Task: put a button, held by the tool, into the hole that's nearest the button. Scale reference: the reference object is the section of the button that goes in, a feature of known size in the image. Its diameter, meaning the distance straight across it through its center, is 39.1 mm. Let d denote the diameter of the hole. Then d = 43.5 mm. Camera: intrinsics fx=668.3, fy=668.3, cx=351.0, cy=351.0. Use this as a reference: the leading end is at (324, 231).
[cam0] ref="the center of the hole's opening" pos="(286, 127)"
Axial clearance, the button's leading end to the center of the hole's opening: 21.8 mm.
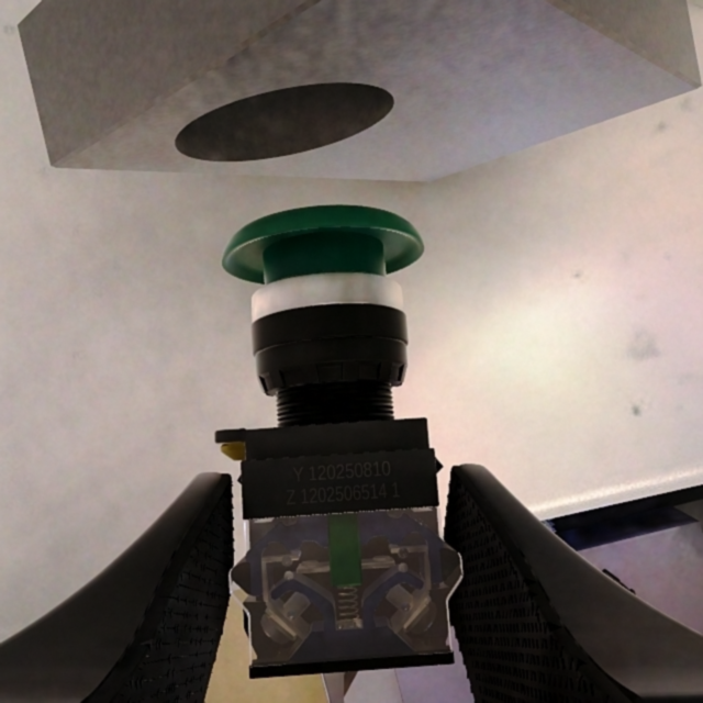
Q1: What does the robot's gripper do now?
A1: Tilt the button's rear end 8° right and 12° farther from the camera, pivoting on its leading end. Shift the button 0.0030 m left and 0.0024 m farther from the camera. Then slide it straight in.
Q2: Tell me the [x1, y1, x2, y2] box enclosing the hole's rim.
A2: [175, 82, 393, 161]
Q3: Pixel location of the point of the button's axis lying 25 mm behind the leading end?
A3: (332, 358)
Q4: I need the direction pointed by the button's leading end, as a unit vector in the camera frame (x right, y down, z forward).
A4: [-0.07, -0.98, 0.16]
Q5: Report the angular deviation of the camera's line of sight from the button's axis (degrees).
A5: 71
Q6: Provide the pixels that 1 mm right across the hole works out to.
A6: 5.1
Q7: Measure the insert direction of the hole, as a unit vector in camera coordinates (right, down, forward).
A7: [-0.21, -0.98, -0.06]
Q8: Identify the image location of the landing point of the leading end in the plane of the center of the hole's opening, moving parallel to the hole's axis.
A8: (300, 120)
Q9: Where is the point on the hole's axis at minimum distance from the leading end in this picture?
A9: (309, 236)
